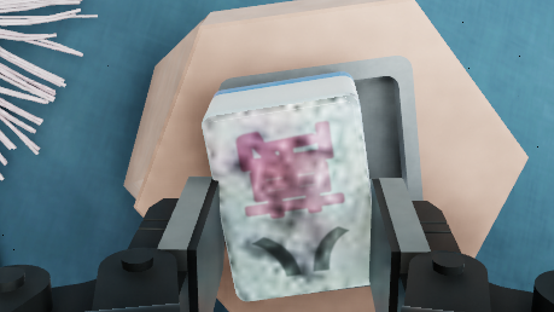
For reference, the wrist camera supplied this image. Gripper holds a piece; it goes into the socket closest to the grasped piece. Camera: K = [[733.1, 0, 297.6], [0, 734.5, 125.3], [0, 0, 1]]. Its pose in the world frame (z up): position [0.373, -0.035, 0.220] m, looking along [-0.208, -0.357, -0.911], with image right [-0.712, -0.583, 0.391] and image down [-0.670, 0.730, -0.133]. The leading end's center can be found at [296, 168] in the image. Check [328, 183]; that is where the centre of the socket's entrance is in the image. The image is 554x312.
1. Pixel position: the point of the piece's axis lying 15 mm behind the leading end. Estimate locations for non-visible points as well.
[295, 192]
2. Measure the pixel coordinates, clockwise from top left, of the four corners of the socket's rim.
[233, 95], [397, 74], [416, 264], [265, 282]
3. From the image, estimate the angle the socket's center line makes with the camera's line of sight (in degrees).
22
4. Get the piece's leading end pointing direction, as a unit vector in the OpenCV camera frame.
[0.01, -0.29, 0.96]
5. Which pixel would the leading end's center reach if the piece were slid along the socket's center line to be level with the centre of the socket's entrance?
[296, 165]
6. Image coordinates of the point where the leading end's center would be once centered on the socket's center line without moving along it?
[328, 186]
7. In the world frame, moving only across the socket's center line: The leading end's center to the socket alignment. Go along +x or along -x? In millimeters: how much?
8.8 mm -x
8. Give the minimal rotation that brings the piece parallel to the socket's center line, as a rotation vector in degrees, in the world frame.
[0, 0, 0]
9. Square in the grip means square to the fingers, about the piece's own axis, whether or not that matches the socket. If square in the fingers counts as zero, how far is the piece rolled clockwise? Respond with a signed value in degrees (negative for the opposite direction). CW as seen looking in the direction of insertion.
-9
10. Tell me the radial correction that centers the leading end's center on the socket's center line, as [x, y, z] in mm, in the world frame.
[-8.8, -1.8, 1.2]
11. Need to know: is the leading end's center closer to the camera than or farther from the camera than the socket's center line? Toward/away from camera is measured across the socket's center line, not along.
Closer
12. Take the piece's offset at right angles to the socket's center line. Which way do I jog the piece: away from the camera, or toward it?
away
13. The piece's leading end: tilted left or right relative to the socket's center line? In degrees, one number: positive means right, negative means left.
0
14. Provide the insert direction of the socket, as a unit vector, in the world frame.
[0.00, -0.57, -0.82]
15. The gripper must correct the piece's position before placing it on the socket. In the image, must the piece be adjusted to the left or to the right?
To the right
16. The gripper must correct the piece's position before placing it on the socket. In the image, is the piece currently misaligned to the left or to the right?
To the left
